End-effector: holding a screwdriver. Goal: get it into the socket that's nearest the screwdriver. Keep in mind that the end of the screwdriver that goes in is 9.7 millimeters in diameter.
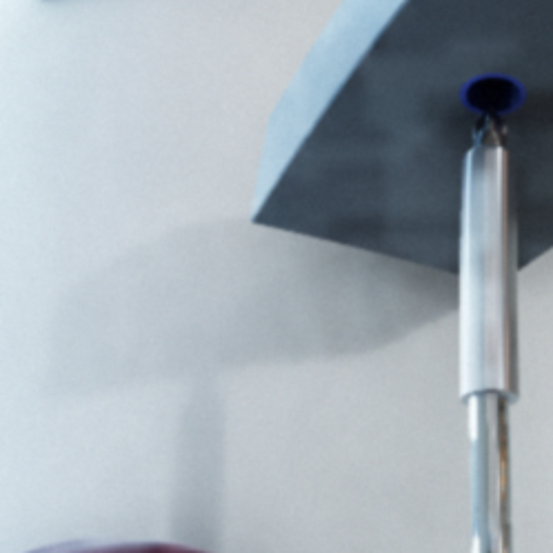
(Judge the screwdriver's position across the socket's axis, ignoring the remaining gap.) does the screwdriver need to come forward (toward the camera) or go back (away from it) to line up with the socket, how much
forward, 2.4 mm
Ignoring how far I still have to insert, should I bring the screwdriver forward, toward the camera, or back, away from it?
I should bring it forward.
